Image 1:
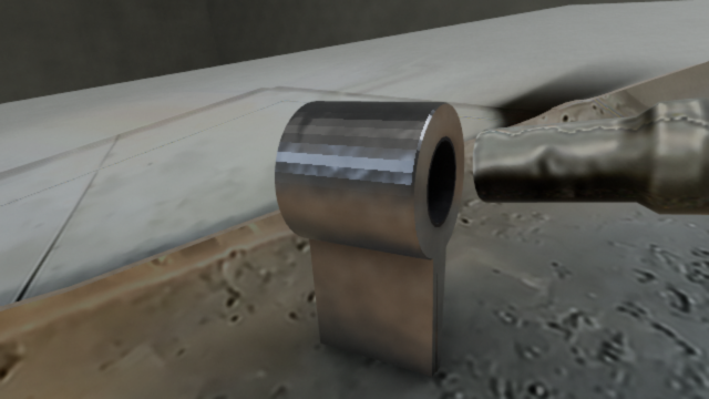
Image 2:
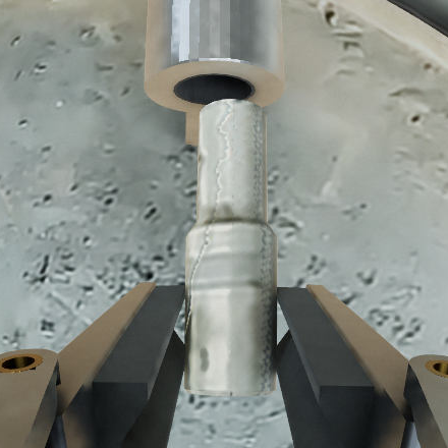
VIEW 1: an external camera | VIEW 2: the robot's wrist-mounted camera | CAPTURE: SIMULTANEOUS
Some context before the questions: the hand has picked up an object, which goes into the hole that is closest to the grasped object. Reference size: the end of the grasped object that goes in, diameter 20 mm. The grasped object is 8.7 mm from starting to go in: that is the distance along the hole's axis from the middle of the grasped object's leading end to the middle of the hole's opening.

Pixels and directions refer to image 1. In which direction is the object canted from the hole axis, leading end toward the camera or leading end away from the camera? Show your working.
If it were straight, the object would be seen about 77° from end-on
It's seen about 74° from end-on
Its back end leans 77 - 74 = 3° toward the camera, so its leading end points away from the camera
Answer: Away
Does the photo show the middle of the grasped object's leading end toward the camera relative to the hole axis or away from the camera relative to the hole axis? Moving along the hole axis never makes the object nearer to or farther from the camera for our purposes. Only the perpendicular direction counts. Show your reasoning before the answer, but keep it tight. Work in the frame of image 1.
Image 1: leading end at [483, 166], hole at [442, 182]
Image 2: leading end at [232, 114], hole at [214, 90]
Let g be the gap along the axis, d the offset away from image 1's camera, and s the offset downward in image 1
s ≈ -4.7 mm
In image 1 it looks 9.3 mm out along the axis: 0.95 g + 0.3 d + 0.01 s = 9.3
In image 2 it looks 4.9 mm across the axis (right is positive): 0.93 d - 0.36 s = 4.9
Solving: g = 8.7 mm, d = 3.4 mm
Answer: Away
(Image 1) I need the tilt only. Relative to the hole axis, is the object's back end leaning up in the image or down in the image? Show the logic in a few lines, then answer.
Leading end at [483, 166]
30 mm back along its center line: [624, 160]
If it were straight, that would be at [623, 176]
The difference has a component of 15.9 px up in the image
At about 4.73 px/mm, that's 15.9 / 4.73 = 3.4 mm
Its back end leans asin(3.4 / 30) = 7° that way, so its leading end points down in the image
Answer: Up
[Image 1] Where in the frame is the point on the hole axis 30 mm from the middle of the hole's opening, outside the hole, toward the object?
[575, 194]
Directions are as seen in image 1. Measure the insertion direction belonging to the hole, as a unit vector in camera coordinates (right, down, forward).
[-0.88, -0.11, 0.47]
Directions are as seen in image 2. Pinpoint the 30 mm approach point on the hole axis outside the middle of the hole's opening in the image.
[214, 189]
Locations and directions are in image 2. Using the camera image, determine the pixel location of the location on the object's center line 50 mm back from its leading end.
[231, 292]
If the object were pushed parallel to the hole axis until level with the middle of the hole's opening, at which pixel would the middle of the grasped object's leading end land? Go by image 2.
[232, 86]
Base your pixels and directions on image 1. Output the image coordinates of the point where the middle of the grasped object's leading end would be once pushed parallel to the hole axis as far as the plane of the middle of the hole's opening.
[448, 163]
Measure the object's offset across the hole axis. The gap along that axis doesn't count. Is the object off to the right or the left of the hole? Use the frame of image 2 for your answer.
It's off to the right.
